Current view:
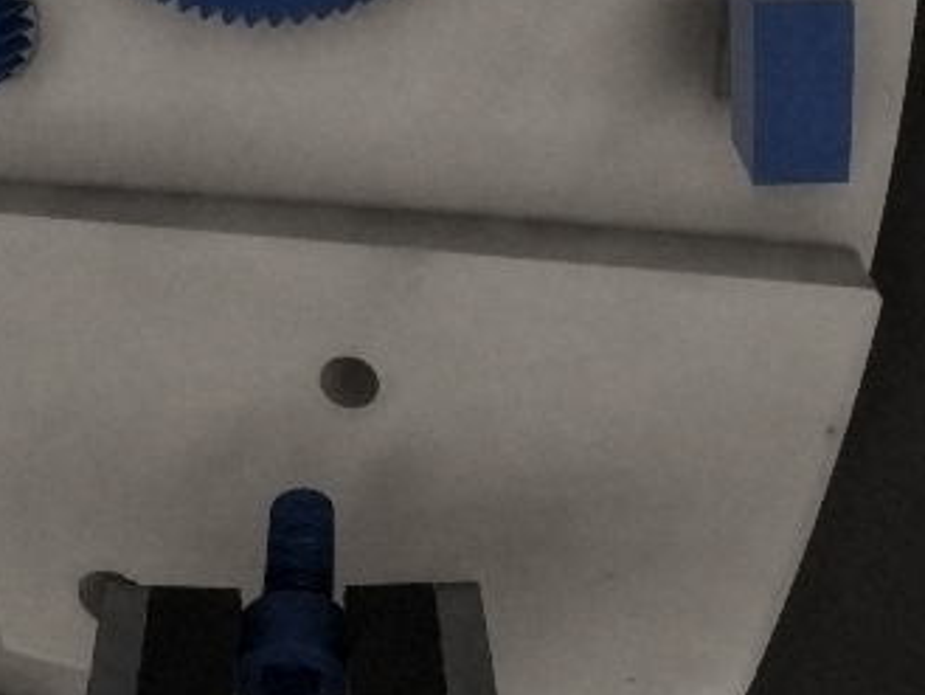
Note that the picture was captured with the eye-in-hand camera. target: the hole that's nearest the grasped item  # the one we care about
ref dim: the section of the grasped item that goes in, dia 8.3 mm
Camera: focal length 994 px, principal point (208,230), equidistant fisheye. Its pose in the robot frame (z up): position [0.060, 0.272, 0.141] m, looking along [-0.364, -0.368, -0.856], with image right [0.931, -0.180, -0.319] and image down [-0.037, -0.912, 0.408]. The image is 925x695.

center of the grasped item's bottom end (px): (302,509)
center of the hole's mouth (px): (348,383)
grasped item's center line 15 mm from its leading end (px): (296,592)
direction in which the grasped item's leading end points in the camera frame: [0.12, -0.42, 0.90]
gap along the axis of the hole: 25.8 mm
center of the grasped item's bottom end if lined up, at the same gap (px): (307,491)
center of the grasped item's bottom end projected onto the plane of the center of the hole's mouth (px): (344,399)
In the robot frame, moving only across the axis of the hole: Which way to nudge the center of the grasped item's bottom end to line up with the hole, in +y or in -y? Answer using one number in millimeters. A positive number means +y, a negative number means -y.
2.9
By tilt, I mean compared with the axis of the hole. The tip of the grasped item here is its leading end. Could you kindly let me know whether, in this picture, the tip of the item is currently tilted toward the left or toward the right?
The tip is tilted toward the left.
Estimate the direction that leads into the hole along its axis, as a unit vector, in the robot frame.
[0.00, 0.00, -1.00]
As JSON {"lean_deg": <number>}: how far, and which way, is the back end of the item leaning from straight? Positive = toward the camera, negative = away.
{"lean_deg": 3}
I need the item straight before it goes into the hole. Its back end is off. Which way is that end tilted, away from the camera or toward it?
Toward the camera.
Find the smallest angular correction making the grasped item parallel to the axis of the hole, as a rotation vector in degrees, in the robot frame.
[-2, -12, 0]
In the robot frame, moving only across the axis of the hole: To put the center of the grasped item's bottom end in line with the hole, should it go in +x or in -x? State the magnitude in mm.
+x, 1.0 mm
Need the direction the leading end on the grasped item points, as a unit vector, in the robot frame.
[-0.20, 0.04, -0.98]
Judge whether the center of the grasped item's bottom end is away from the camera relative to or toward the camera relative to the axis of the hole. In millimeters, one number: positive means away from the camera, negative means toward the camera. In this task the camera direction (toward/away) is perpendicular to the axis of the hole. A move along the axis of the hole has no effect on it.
3.1
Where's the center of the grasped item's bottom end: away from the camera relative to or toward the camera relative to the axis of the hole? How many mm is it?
away, 3.1 mm
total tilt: 12°
